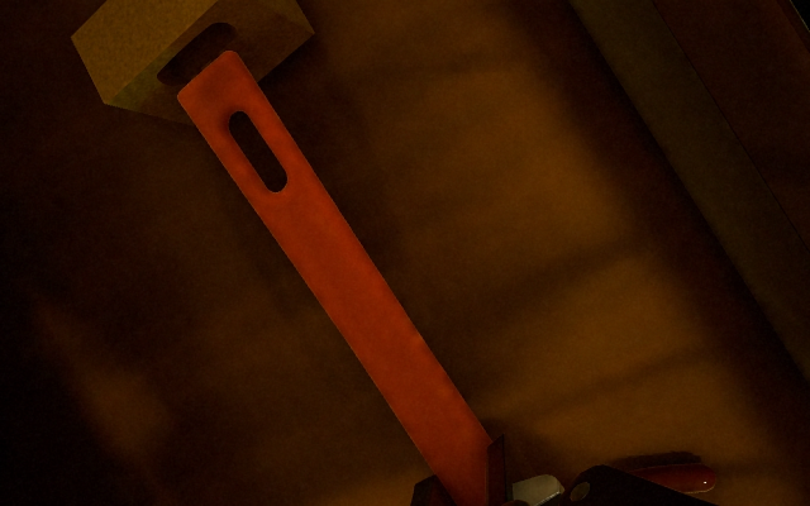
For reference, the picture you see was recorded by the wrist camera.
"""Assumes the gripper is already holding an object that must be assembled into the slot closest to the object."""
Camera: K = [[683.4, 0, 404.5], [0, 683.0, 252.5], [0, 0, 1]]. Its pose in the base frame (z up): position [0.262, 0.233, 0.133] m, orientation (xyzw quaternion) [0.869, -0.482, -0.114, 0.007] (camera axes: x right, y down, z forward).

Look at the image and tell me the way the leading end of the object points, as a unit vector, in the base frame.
[0.41, 0.91, 0.00]
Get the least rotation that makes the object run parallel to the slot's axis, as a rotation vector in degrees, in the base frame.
[-10, 5, -1]
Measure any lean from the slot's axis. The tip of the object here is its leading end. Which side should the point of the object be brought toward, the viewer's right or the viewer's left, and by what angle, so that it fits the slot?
The viewer's right, 5°
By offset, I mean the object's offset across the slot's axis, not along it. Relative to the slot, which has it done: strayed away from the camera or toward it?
toward
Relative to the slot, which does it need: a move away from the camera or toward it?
away
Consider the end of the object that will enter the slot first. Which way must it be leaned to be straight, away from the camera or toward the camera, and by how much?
Away from the camera, 10°
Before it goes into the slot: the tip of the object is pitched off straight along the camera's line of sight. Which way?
Toward the lens
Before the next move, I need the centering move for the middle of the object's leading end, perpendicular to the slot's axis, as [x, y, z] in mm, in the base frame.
[-2.4, -0.4, -6.7]
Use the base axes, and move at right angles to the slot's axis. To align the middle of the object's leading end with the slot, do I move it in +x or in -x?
-x
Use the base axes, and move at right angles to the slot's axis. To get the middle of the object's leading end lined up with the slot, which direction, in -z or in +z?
-z
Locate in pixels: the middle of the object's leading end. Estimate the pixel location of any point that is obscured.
(203, 71)
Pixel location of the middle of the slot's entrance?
(196, 54)
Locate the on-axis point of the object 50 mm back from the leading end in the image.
(300, 217)
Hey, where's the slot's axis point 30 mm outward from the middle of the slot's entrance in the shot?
(241, 136)
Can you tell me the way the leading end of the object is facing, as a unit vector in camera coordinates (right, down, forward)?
[-0.55, -0.83, 0.01]
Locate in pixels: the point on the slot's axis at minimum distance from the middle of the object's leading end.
(211, 82)
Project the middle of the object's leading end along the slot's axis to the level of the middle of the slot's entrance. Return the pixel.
(187, 43)
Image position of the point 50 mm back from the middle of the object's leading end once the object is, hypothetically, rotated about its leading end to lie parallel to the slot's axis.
(283, 218)
